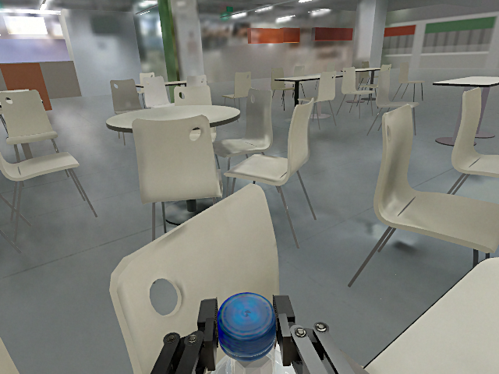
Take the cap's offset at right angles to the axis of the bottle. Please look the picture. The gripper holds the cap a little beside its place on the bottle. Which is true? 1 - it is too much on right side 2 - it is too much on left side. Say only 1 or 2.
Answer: 2
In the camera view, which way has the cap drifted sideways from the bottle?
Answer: To the left
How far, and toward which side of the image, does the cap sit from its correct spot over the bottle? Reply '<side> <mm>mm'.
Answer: left 2.8mm
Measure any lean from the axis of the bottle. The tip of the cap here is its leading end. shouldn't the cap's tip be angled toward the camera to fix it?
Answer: yes
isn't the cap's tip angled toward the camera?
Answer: no
